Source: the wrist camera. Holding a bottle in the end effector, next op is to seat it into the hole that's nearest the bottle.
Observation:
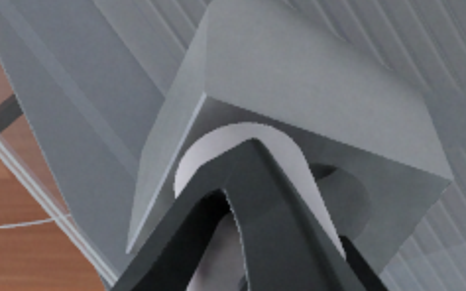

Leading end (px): [241, 177]
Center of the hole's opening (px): [307, 213]
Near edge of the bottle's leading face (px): [234, 121]
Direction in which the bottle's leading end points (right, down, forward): [-0.26, -0.48, 0.84]
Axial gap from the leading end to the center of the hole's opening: 5.2 mm

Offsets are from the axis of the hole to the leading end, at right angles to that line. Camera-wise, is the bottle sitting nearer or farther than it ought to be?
nearer

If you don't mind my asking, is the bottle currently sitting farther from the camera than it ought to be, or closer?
closer

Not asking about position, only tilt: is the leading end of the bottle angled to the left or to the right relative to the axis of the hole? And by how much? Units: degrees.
Left, 8°

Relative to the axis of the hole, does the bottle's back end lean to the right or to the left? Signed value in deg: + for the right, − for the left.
8

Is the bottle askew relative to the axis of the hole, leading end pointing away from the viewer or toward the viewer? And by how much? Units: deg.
Away, 6°

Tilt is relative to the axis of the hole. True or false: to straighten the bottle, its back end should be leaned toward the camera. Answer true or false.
false
